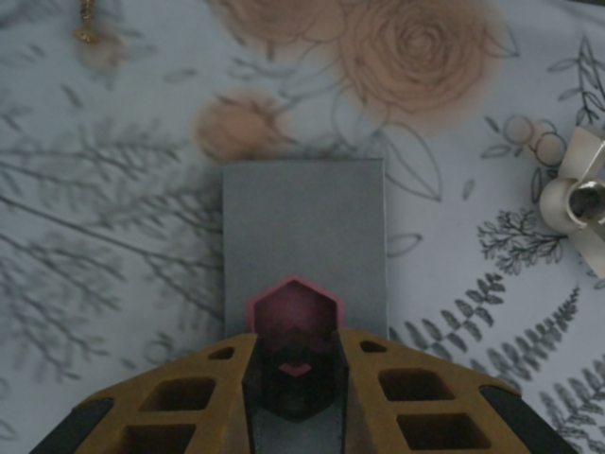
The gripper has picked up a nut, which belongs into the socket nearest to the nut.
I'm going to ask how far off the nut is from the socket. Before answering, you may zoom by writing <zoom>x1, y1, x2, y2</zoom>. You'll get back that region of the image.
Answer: <zoom>160, 184, 430, 454</zoom>
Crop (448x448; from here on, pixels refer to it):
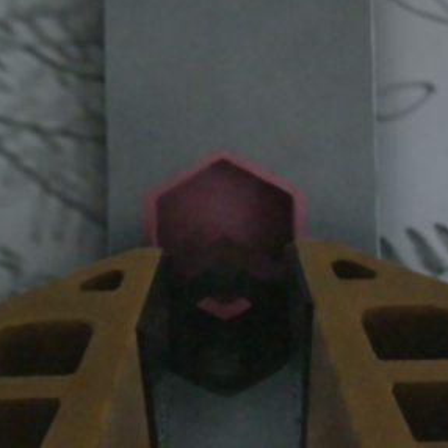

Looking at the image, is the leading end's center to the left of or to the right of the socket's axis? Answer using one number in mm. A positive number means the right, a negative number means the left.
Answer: 0.7

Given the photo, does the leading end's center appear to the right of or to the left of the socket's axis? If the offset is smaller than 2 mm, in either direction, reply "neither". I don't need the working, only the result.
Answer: neither

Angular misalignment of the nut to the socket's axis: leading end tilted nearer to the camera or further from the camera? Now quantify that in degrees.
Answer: Nearer, 7°

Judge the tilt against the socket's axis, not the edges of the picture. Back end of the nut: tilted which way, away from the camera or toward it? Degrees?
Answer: Away from the camera, 7°

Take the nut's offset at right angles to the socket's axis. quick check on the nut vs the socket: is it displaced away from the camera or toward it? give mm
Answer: away from the camera, 8.3 mm

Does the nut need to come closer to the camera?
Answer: Yes.
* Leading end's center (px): (225, 297)
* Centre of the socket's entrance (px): (224, 239)
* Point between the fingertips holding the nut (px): (225, 269)
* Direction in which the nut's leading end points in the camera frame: [-0.01, -0.11, 0.99]
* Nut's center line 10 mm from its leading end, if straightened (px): (224, 321)
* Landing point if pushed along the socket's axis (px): (225, 294)
